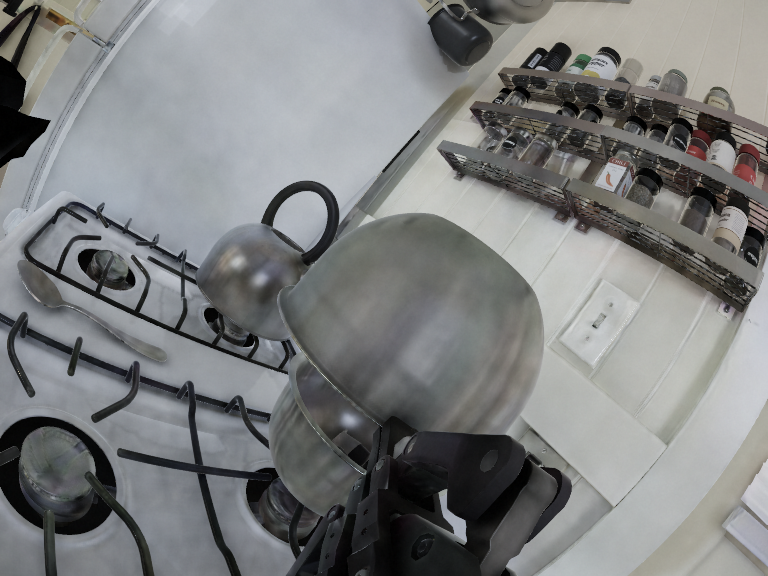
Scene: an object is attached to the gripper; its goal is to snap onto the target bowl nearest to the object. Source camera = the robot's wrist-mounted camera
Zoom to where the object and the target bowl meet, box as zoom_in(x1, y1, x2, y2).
zoom_in(220, 170, 620, 570)
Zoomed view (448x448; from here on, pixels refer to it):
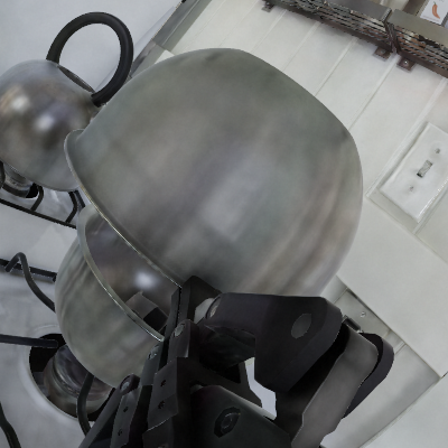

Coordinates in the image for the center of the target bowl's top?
[176, 277]

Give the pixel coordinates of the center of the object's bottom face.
[192, 223]

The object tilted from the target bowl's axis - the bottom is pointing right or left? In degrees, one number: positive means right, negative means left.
0

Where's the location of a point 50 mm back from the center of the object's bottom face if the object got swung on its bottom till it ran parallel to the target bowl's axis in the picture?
[237, 170]

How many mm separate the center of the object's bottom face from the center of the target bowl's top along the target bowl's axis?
44.6 mm

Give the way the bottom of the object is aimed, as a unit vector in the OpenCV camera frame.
[-0.61, 0.79, 0.08]

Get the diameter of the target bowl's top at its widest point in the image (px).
230 px

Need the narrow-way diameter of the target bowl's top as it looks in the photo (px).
92 px

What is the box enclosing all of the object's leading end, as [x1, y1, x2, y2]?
[63, 130, 306, 336]

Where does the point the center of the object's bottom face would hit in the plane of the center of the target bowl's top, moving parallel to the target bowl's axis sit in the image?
[155, 266]

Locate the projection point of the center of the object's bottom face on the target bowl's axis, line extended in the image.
[213, 235]

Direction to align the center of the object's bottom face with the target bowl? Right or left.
Right

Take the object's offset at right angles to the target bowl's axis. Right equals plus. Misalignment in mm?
-17.1 mm

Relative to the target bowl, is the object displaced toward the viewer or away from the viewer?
Toward the viewer

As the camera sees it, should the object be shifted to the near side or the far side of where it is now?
the far side
